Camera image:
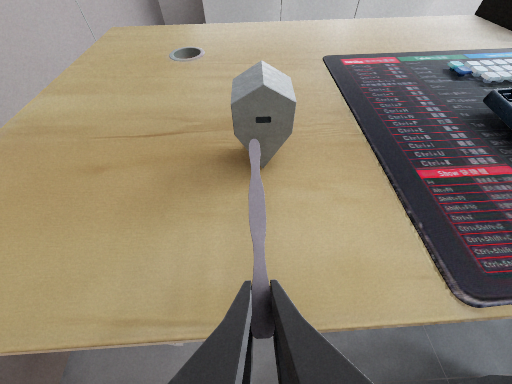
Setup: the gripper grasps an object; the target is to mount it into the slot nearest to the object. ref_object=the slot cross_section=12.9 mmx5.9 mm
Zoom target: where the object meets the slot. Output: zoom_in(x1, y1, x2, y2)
zoom_in(190, 90, 290, 190)
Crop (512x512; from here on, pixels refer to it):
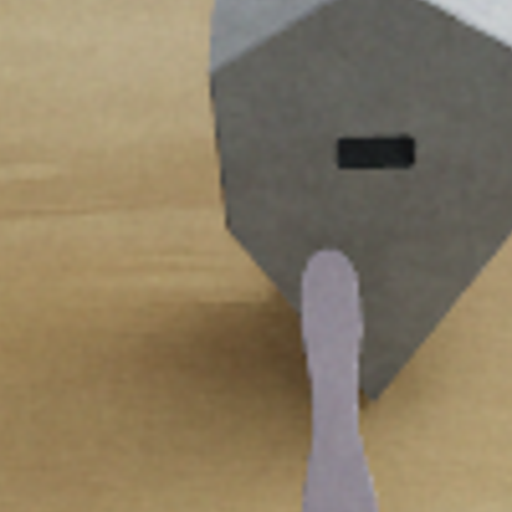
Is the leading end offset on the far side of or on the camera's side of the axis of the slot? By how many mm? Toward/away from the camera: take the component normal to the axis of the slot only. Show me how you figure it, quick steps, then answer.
Leading end at (327, 250), slot at (376, 152)
Gap along the axis ≈ 28.8 mm
Pushed straight in, it lands at (324, 131)
Its miss has a component of 24.3 px towards the camera
Scale that way ≈ 5.58 px/mm
Offset = 24.3 / 5.58 = 4.4 mm
So: camera's side, 4.4 mm
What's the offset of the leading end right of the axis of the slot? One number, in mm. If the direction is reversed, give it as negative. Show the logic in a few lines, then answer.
Leading end at (327, 250), slot at (376, 152)
Gap along the axis ≈ 28.8 mm
Pushed straight in, it lands at (324, 131)
Its miss has a component of 50.7 px left
Scale that way ≈ 6.36 px/mm
Offset = 50.7 / 6.36 = 8.0 mm
So: -8.0
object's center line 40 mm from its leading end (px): (337, 470)
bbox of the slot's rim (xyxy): [335, 135, 417, 169]
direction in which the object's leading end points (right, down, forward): [-0.04, -0.80, 0.60]
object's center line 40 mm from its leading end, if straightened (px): (333, 468)
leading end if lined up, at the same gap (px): (385, 271)
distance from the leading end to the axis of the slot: 9.1 mm
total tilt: 1°
